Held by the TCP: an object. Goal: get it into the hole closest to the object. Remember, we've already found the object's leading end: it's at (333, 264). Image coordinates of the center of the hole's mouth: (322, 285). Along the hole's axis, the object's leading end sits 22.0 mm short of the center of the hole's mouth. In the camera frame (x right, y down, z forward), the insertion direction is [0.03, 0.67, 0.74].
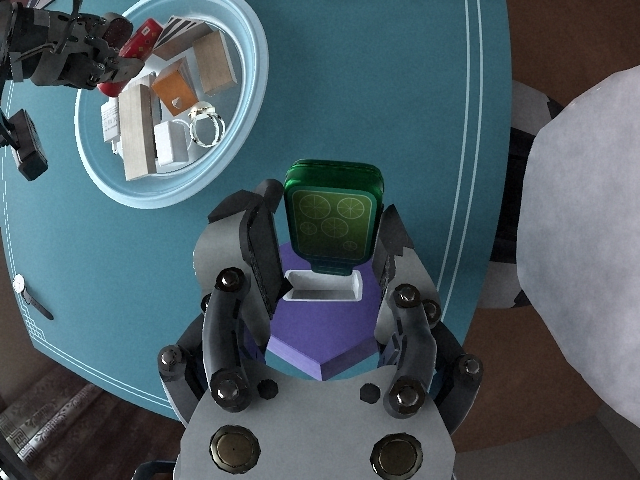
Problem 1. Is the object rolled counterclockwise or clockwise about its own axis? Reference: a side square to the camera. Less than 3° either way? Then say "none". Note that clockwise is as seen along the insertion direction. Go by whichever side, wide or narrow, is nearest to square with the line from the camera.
clockwise
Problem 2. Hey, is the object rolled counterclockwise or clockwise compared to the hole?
clockwise
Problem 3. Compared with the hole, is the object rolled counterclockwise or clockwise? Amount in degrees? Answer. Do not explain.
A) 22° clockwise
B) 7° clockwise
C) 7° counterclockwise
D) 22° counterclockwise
B
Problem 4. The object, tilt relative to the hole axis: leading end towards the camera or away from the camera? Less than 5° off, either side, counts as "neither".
neither
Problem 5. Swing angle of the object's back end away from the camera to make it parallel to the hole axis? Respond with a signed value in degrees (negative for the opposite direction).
0
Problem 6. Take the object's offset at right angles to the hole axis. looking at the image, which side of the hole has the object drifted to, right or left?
right
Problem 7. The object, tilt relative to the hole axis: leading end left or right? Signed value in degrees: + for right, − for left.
0
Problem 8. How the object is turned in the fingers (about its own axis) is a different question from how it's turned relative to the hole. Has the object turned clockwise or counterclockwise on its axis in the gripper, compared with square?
clockwise
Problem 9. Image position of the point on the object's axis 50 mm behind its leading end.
(334, 196)
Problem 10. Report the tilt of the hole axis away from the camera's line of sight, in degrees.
33°
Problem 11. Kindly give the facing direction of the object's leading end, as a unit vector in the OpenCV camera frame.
[0.03, 0.66, 0.75]
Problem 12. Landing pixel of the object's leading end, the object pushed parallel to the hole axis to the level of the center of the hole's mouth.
(333, 285)
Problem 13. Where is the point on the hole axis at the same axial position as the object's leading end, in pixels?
(321, 264)
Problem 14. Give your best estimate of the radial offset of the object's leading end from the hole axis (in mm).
6.7 mm
